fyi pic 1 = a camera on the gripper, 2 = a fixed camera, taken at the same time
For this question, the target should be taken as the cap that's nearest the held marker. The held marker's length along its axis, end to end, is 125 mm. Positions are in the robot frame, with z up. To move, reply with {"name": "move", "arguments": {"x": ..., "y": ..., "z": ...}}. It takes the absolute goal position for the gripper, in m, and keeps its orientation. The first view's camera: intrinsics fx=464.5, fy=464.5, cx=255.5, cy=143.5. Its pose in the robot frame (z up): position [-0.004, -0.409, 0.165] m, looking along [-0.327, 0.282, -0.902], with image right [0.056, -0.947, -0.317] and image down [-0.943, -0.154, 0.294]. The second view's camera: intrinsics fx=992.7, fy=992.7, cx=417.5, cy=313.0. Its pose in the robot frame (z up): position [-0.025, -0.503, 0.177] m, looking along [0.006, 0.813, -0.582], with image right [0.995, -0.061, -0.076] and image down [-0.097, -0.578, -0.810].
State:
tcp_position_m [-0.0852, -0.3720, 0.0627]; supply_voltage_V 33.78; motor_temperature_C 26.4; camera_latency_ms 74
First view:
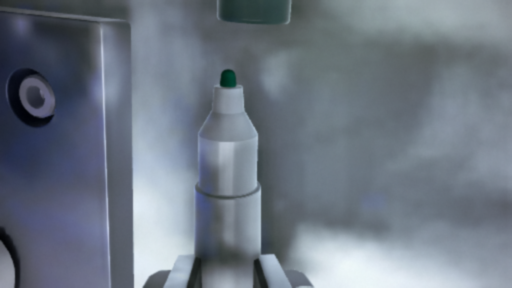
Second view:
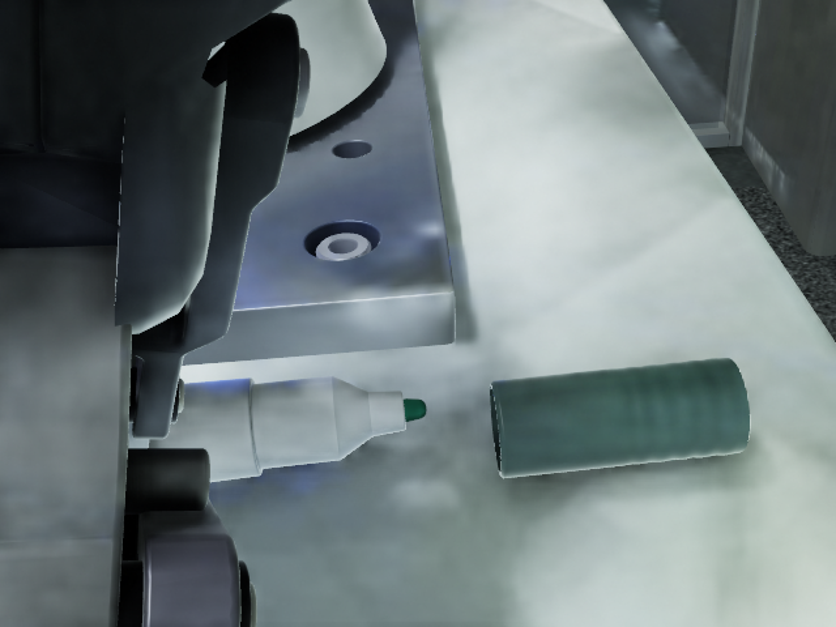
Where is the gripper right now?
[-0.0852, -0.3720, 0.0627]
